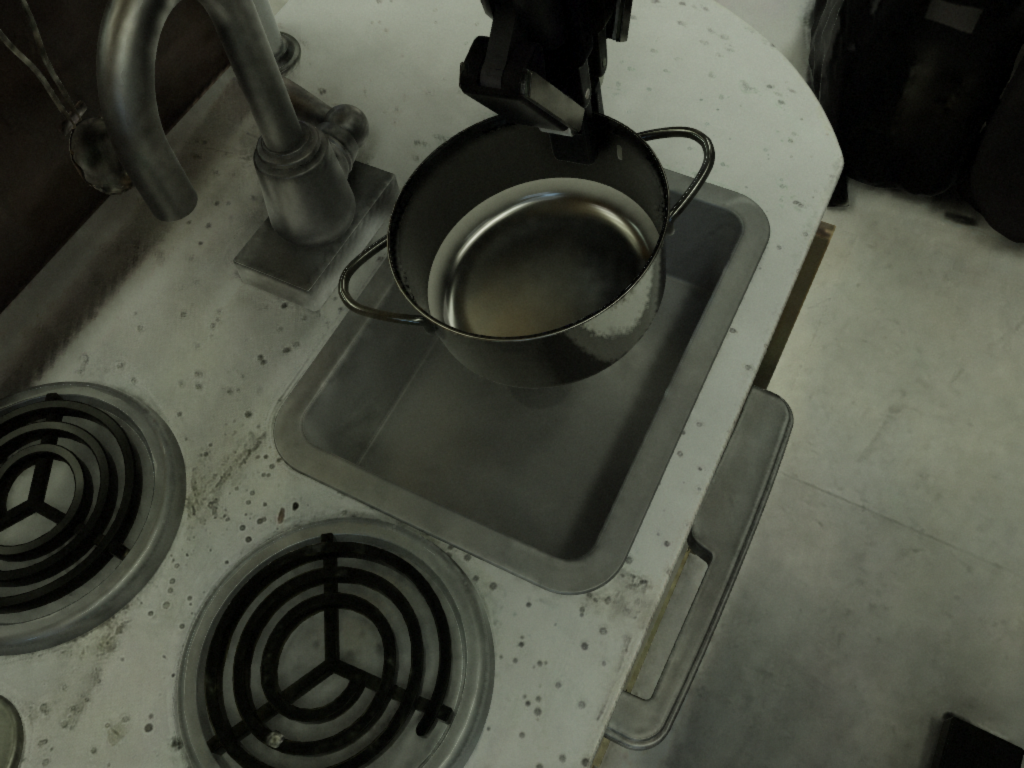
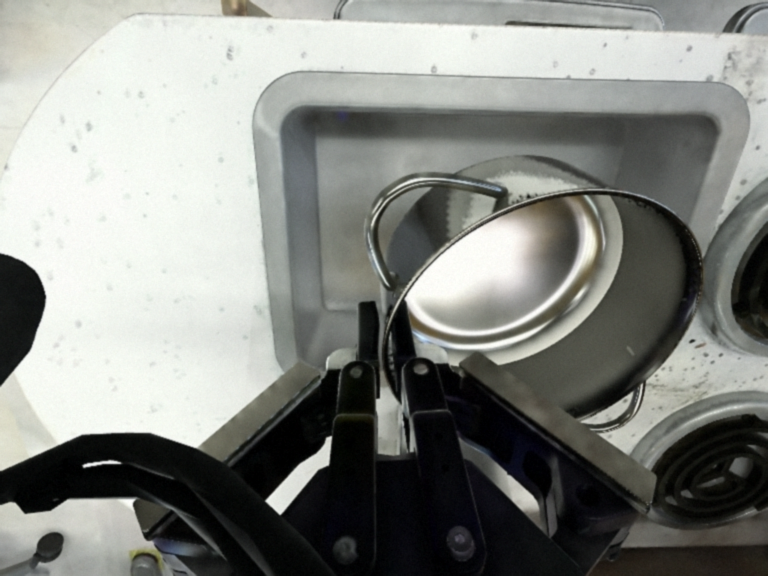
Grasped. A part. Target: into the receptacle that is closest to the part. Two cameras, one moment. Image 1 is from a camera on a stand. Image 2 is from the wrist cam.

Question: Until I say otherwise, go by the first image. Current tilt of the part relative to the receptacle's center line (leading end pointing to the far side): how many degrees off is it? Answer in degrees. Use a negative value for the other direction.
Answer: 1
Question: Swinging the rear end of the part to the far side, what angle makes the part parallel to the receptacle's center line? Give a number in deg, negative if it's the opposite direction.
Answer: 1
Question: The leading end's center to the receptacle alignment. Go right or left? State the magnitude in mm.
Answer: Left, 8.2 mm
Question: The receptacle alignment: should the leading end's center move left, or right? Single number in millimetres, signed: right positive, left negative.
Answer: -8.2
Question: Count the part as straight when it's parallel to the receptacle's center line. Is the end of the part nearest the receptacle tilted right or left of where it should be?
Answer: right
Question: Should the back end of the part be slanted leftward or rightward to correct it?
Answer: It should be slanted rightward.
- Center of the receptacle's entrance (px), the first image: [534, 318]
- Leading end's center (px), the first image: [549, 290]
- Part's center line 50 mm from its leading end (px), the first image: [528, 229]
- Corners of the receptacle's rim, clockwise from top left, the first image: [497, 131], [750, 214], [584, 570], [290, 434]
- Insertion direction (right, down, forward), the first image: [0.05, 0.49, 0.87]
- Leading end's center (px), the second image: [492, 262]
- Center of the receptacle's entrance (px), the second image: [486, 258]
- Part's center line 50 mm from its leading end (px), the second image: [531, 323]
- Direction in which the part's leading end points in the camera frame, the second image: [-0.12, -0.56, 0.82]
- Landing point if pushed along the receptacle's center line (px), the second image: [481, 246]
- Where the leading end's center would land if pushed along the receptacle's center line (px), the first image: [549, 317]
